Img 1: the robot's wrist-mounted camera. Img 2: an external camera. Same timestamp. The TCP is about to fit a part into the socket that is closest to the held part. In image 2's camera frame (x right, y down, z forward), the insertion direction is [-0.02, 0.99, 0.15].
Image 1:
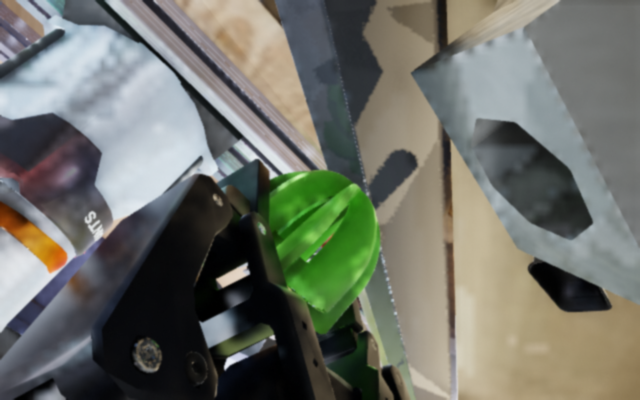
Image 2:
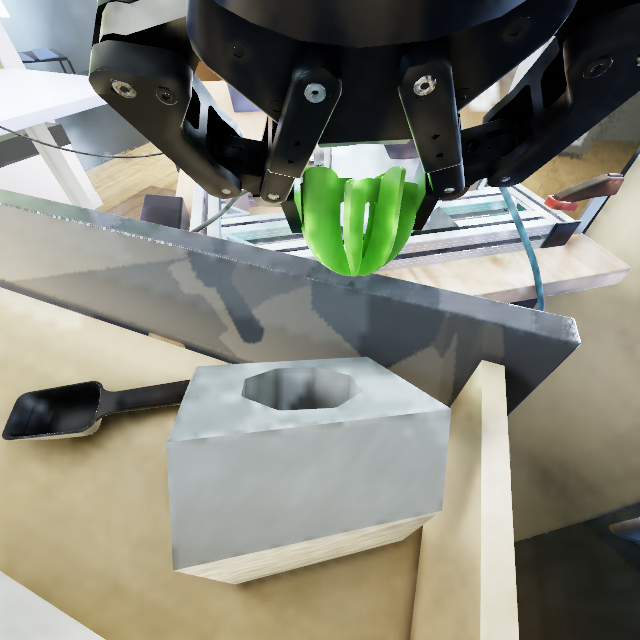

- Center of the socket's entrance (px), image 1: [523, 178]
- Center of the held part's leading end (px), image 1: [359, 190]
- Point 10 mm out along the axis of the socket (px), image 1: [503, 193]
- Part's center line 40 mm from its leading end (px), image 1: [289, 258]
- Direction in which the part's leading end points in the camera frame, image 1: [0.71, -0.67, 0.22]
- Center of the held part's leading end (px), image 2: [352, 275]
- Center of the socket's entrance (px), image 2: [301, 384]
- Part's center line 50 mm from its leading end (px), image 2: [358, 173]
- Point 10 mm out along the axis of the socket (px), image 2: [301, 365]
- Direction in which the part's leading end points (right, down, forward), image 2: [-0.01, 0.93, 0.38]
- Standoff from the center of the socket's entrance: 54.4 mm
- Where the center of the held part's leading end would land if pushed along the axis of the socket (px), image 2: [349, 370]
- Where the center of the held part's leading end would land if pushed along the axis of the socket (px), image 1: [464, 114]
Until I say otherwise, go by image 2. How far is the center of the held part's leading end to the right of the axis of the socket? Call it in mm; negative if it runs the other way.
25.2
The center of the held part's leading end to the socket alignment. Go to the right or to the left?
Left
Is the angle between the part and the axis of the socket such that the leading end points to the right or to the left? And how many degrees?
0 degrees
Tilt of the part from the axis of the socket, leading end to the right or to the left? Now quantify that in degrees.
0 degrees
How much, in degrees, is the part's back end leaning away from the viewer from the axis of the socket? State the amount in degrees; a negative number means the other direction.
-14
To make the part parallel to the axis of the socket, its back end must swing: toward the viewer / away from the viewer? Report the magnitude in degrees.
Away, 14 degrees
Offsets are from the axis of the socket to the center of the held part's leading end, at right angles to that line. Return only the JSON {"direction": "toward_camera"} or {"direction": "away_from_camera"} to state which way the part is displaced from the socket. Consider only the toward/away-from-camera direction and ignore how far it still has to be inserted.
{"direction": "away_from_camera"}
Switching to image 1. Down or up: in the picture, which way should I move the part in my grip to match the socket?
down
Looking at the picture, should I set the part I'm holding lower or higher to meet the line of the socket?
lower
